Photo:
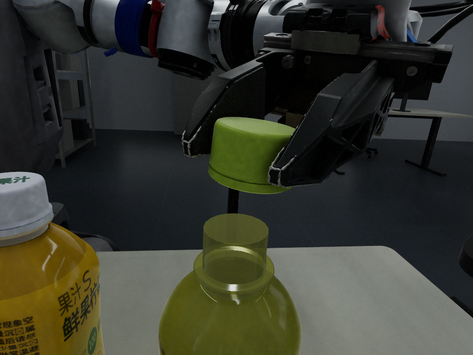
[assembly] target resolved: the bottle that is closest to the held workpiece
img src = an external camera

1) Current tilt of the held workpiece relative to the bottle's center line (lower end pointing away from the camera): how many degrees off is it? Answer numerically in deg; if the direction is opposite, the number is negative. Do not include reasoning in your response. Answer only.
1

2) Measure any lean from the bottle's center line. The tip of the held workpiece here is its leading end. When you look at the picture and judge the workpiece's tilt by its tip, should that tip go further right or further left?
The tip should go further right.

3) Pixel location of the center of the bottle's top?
(236, 227)

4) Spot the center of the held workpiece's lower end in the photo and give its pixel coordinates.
(250, 177)

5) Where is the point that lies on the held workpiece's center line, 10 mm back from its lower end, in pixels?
(254, 149)

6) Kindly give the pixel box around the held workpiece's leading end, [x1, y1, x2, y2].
[208, 163, 292, 194]

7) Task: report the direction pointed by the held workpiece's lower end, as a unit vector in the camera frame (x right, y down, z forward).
[-0.14, 0.93, 0.34]

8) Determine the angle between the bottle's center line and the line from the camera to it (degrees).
62°

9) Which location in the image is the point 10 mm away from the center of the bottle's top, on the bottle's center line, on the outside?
(237, 202)

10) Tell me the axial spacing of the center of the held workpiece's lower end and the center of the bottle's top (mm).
20.2 mm

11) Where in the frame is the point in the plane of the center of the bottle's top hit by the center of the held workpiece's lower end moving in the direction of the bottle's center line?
(246, 228)
